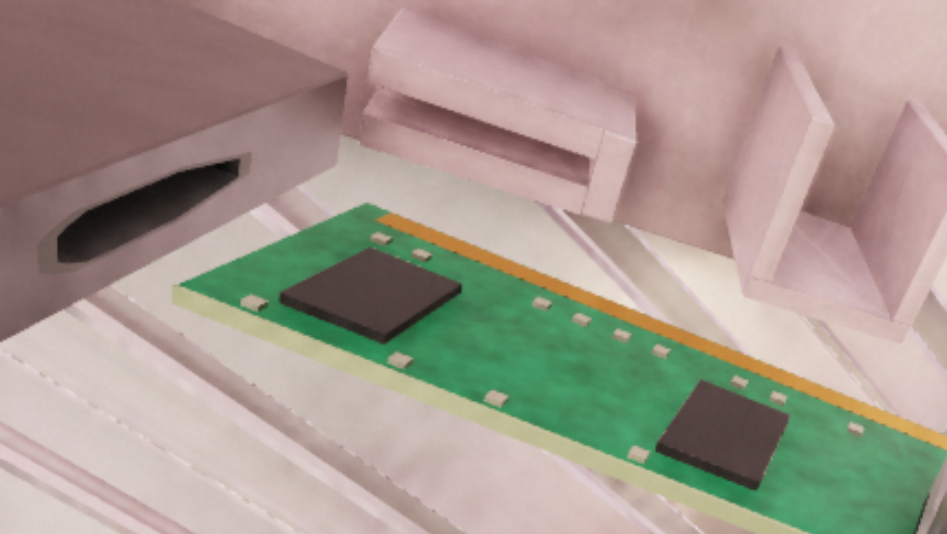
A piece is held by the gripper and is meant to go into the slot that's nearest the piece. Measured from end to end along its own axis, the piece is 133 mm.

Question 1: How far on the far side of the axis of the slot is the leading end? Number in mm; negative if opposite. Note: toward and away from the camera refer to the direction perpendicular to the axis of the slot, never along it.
-15.3
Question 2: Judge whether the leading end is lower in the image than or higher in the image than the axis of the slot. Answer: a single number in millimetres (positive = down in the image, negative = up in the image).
-0.5
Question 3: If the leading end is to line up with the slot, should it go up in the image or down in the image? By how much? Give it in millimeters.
down, 0.5 mm
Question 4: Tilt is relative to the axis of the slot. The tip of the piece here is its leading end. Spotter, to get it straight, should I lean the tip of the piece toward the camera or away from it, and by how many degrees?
Toward the camera, 7°
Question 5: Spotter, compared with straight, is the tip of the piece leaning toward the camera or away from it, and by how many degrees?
Away from the camera, 7°
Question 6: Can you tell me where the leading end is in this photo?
[281, 246]
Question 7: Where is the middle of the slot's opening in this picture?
[159, 203]
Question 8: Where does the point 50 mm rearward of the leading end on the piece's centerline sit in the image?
[807, 455]
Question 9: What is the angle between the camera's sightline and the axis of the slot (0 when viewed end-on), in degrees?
62°
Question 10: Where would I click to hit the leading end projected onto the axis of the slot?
[342, 274]
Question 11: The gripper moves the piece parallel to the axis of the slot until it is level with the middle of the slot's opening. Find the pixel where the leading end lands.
[62, 161]
